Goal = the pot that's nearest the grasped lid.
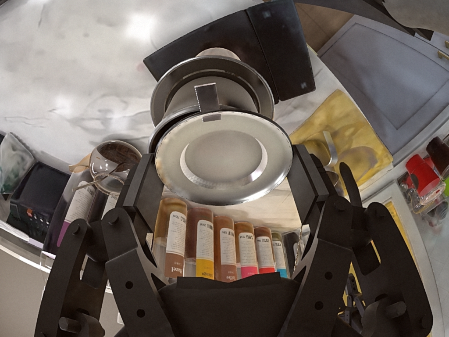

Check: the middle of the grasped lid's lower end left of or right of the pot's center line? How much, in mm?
Right, 7 mm
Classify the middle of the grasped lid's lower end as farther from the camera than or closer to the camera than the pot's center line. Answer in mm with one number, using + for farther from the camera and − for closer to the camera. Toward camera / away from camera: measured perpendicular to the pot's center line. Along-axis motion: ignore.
-6
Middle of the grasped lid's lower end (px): (223, 156)
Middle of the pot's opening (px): (211, 163)
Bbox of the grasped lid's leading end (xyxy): [183, 124, 263, 181]
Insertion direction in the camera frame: [-0.04, -0.75, 0.66]
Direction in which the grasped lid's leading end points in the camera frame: [-0.04, -0.76, 0.65]
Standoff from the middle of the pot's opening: 1 mm
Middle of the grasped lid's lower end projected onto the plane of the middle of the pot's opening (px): (223, 155)
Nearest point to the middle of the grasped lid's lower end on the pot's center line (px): (211, 164)
